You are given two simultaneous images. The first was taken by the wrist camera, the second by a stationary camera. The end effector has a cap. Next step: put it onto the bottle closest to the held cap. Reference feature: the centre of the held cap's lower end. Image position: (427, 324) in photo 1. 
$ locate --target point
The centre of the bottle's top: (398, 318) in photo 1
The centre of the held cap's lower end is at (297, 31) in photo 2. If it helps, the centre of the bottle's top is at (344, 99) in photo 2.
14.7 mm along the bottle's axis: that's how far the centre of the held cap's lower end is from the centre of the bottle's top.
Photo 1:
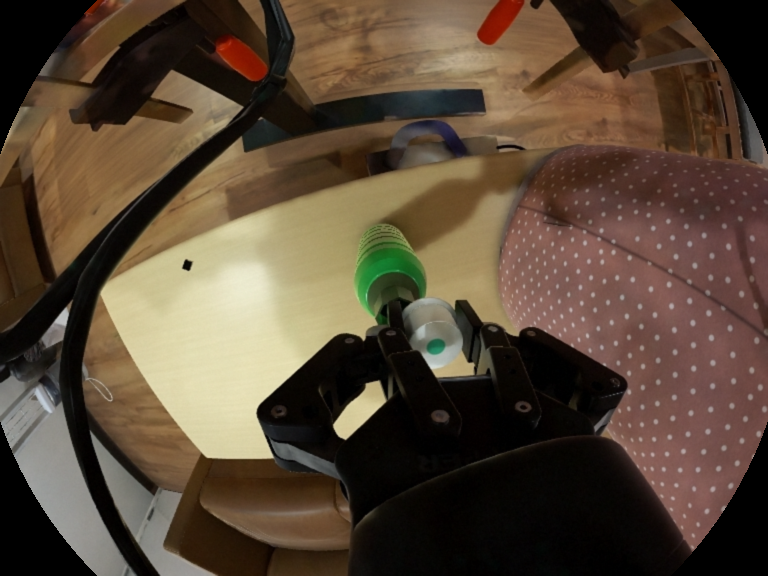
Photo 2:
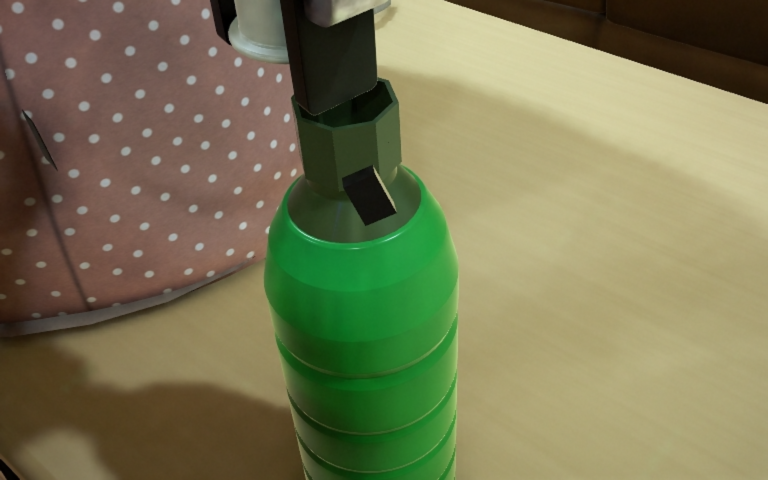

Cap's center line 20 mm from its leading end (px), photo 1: (434, 343)
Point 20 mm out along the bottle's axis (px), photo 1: (401, 334)
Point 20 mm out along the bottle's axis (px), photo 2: (337, 30)
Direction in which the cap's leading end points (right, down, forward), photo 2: [0.04, 0.75, 0.66]
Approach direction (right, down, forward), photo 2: [0.05, 0.74, 0.67]
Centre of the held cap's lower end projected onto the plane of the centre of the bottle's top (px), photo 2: (304, 79)
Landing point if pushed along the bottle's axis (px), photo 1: (422, 313)
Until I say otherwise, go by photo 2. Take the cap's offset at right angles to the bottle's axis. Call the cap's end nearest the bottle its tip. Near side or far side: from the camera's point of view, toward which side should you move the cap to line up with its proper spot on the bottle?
Near side
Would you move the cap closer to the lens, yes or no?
Yes
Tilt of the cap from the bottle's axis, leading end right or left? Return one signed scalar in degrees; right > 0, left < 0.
-1
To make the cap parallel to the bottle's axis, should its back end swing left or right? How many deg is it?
Left, 1°
